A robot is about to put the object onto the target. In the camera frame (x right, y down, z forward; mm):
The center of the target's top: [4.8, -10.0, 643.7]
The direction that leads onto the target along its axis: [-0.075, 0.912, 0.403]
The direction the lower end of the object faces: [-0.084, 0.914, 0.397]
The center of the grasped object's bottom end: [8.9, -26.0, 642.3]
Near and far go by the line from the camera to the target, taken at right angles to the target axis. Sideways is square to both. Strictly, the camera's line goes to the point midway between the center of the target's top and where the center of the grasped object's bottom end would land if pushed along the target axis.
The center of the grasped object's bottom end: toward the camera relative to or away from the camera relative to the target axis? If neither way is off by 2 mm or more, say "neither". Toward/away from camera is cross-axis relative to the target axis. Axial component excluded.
Away
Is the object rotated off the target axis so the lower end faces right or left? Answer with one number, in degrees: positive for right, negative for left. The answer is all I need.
-1
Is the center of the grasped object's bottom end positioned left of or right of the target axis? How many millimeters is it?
2.8 mm right
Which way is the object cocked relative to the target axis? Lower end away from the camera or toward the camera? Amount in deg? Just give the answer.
0°
